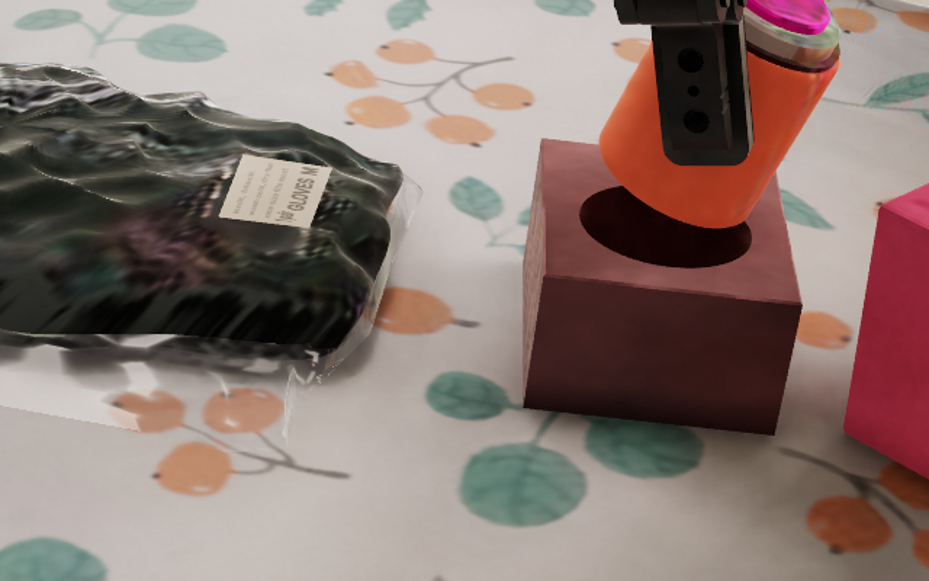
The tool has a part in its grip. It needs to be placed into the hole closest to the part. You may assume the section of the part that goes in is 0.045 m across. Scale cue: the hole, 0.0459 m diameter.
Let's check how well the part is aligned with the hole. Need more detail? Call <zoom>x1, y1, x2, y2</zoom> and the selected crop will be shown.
<zoom>410, 0, 890, 480</zoom>
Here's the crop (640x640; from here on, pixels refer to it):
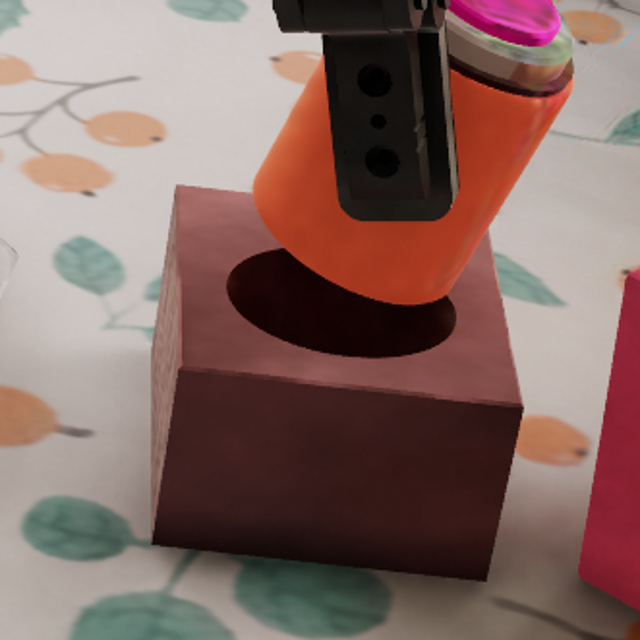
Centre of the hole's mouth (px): (341, 300)
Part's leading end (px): (350, 235)
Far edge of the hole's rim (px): (350, 248)
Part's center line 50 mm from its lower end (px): (469, 34)
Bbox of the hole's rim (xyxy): [226, 246, 455, 358]
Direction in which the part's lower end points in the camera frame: [-0.41, 0.74, 0.53]
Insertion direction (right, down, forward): [-0.12, 0.86, 0.50]
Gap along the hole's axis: 9.1 mm
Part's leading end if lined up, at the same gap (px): (348, 260)
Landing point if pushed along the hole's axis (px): (343, 275)
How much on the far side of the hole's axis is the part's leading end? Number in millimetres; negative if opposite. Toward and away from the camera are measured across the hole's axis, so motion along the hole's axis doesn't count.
10.6
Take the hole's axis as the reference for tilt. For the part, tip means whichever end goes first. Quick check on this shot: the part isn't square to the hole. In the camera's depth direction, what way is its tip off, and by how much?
Away from the camera, 2°
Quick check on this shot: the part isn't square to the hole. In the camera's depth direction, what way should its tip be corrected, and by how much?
Toward the camera, 2°
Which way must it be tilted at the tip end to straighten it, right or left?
right
